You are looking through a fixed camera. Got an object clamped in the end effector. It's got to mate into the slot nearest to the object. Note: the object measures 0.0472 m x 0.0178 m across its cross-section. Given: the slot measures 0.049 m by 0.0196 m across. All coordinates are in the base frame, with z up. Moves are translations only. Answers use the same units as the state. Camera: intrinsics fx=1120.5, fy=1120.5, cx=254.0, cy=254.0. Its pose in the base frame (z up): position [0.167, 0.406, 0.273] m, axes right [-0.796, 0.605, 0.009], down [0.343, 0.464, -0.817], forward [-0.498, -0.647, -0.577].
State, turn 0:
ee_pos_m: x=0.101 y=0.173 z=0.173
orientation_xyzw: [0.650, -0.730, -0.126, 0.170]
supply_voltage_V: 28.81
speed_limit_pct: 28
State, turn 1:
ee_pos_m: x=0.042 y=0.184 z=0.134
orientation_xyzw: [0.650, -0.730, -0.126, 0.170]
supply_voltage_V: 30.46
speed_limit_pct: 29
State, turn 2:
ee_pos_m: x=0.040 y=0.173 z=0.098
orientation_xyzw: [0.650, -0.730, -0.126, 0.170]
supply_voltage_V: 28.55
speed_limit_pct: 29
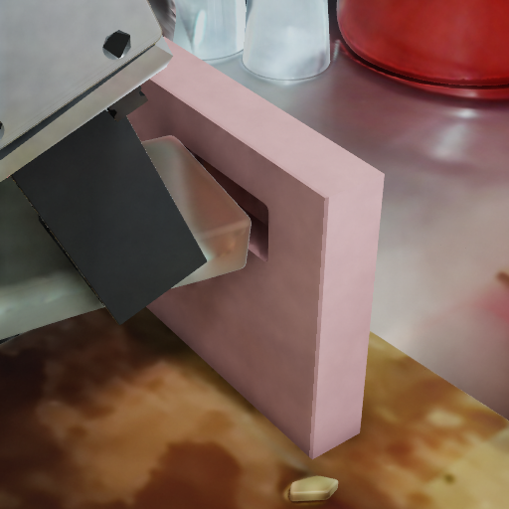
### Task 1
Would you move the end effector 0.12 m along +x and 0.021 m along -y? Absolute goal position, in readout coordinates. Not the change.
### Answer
x=0.160 y=0.152 z=0.098
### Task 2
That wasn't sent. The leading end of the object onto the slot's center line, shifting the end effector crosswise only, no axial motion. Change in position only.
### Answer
x=0.000 y=0.000 z=-0.001
